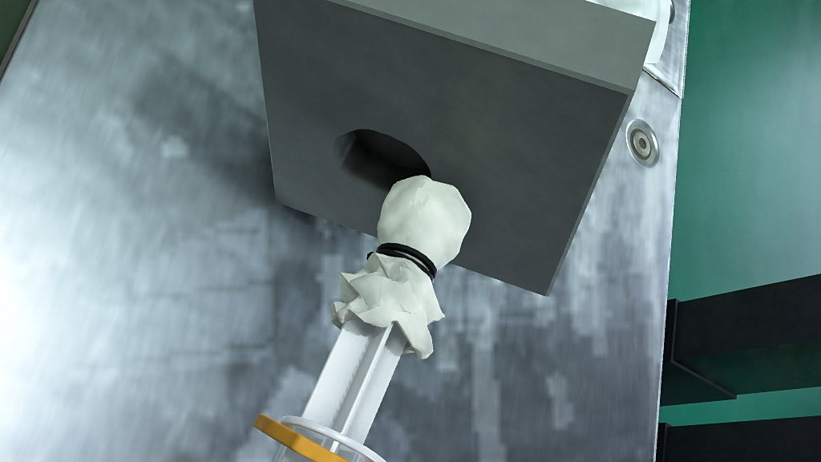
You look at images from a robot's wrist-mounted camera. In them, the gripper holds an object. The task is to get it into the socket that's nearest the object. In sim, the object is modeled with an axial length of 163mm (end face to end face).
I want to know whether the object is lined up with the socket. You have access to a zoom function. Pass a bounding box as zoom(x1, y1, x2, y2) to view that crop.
zoom(230, 52, 640, 462)
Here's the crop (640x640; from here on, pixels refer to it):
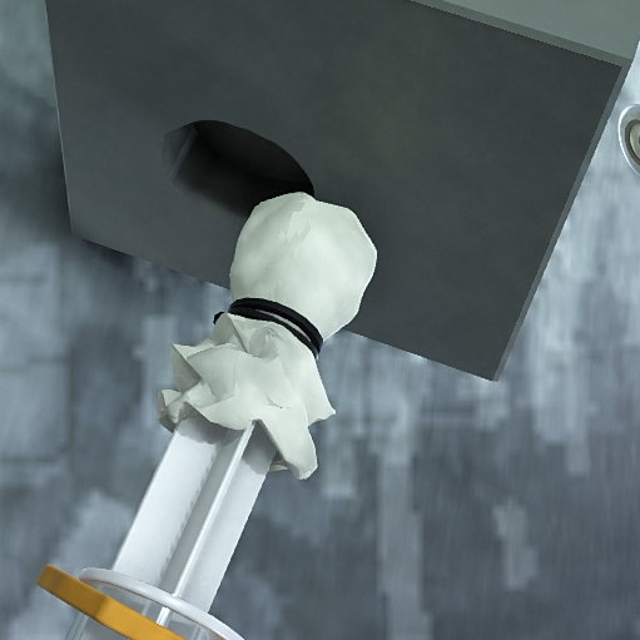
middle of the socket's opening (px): (238, 179)
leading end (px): (328, 214)
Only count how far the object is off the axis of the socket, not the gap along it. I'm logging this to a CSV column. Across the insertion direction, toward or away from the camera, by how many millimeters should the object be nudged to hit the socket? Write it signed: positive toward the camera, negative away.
-9
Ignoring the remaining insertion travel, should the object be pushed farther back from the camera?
Yes.
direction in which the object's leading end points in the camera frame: [0.37, -0.84, 0.40]
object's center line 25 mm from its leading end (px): (260, 367)
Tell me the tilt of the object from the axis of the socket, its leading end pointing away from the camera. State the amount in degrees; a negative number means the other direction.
-7
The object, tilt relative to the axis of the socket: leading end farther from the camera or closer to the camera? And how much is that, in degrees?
7° closer
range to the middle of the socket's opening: 20.5 cm
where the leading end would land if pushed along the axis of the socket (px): (340, 185)
